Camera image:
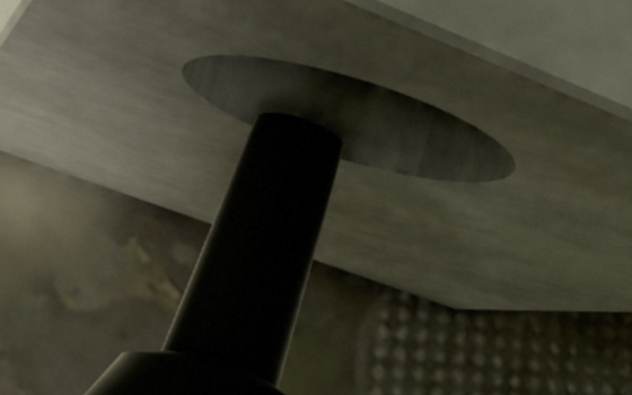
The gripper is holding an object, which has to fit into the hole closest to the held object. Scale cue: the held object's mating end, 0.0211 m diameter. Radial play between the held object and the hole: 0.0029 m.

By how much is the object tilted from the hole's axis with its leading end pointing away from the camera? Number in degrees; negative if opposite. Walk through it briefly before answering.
If it were straight, the object would be seen about 78° from end-on
It's seen about 71° from end-on
Its rear end leans 78 - 71 = 7° closer to the camera, so its leading end points farther from the camera
So: 7
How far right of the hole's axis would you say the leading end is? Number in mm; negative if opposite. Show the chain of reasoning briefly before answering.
Leading end at (299, 133), hole at (347, 123)
Gap along the axis ≈ 1.8 mm
Pushed straight in, it lands at (306, 112)
Its miss has a component of 43.0 px left
Scale that way ≈ 12.85 px/mm
Offset = 43.0 / 12.85 = 3.3 mm
So: -3.3
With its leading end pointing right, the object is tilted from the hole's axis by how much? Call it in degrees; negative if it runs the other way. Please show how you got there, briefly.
Leading end at (299, 133)
10 mm back along its center line: (258, 254)
If it were straight, that would be at (260, 257)
The difference has a component of 2.5 px left
At about 13.36 px/mm, that's 2.5 / 13.36 = 0.2 mm
Its rear end leans asin(0.2 / 10) = 1° that way, so its leading end points right
So: 1
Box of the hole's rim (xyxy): [182, 55, 515, 182]
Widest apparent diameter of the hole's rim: 347 px
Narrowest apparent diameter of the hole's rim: 82 px
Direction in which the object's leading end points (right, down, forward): [0.28, -0.88, 0.39]
